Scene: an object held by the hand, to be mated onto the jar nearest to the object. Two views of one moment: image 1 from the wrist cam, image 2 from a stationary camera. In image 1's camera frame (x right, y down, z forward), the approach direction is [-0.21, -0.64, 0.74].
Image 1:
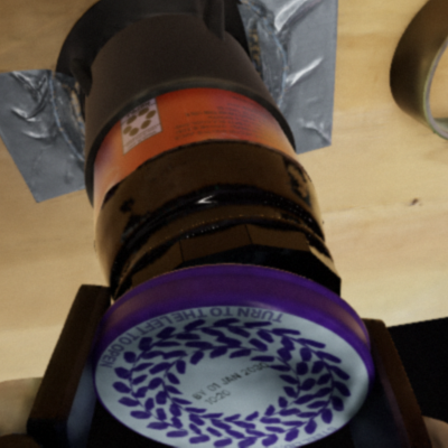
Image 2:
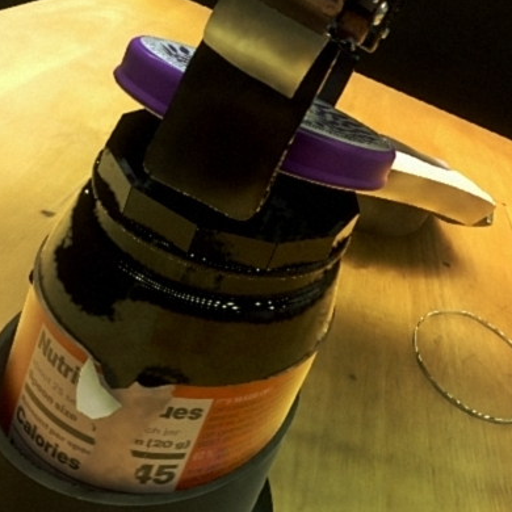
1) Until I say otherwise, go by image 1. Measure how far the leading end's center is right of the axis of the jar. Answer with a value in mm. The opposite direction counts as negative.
-2.7

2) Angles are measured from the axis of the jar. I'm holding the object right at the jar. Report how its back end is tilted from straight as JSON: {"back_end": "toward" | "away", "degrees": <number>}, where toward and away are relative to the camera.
{"back_end": "toward", "degrees": 5}

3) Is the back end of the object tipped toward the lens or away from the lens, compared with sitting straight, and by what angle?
Toward the lens, 5°

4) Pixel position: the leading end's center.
(231, 357)

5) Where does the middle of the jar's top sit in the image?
(234, 326)

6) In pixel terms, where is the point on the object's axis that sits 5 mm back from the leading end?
(231, 376)

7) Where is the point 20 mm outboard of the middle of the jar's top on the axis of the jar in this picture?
(254, 399)

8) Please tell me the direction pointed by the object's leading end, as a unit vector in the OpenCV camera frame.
[0.02, -0.61, 0.79]

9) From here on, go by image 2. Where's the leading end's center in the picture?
(260, 128)

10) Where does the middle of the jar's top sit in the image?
(245, 163)

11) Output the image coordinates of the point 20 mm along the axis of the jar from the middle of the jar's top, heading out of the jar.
(274, 91)

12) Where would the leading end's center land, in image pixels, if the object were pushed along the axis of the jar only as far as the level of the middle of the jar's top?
(248, 159)

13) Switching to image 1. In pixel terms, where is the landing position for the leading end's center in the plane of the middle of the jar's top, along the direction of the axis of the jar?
(224, 328)
